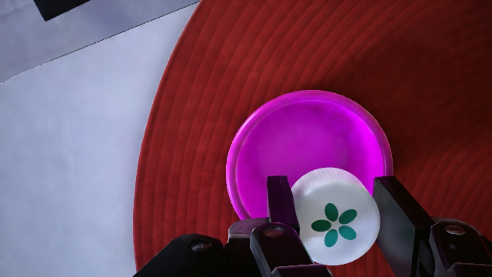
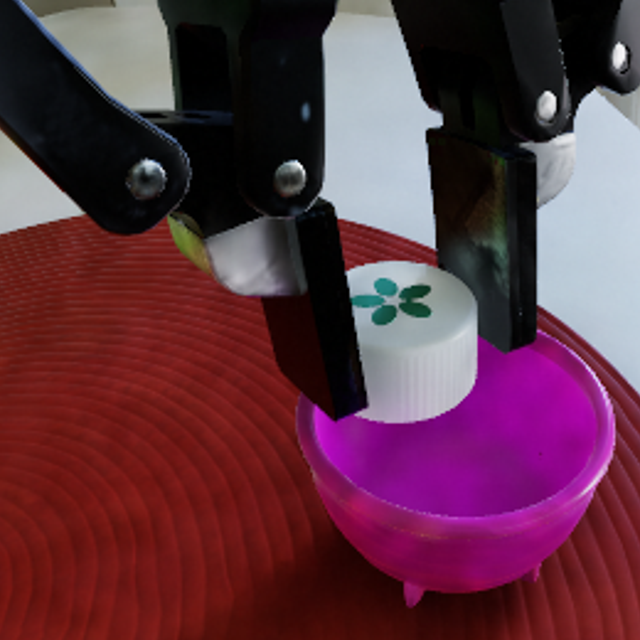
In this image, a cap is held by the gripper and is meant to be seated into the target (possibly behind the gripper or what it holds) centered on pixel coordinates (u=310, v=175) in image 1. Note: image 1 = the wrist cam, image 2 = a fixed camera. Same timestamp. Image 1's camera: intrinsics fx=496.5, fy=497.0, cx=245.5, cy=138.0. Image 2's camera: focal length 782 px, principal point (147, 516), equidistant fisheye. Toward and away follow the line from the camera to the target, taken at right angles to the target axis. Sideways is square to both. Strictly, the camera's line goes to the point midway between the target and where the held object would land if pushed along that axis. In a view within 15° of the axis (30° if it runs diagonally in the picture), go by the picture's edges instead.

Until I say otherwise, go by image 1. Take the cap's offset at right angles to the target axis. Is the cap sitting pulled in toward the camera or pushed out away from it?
Pushed out away from the camera, 12.5 mm.
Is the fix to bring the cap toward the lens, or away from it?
Toward the lens, 12.5 mm.
